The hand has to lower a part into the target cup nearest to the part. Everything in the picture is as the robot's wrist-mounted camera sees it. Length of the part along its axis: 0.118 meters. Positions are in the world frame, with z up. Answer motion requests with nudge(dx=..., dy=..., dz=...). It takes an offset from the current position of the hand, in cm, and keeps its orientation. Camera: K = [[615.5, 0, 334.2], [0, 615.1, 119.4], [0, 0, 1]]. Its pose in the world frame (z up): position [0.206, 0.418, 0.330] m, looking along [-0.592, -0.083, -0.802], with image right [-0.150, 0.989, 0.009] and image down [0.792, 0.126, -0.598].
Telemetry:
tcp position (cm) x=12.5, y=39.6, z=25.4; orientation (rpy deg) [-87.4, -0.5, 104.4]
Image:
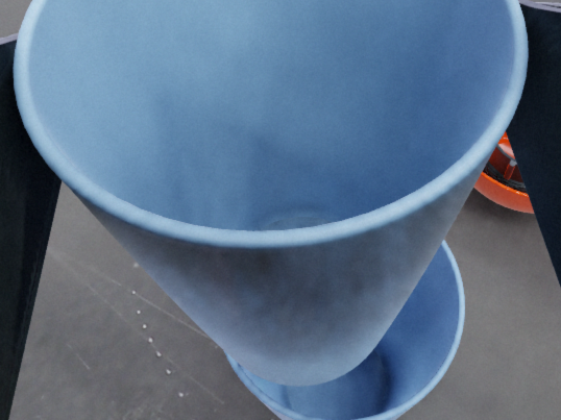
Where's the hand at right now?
x=12.5, y=39.6, z=25.4
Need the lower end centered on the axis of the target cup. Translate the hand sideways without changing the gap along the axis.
nudge(dx=-1.0, dy=1.1, dz=0.0)
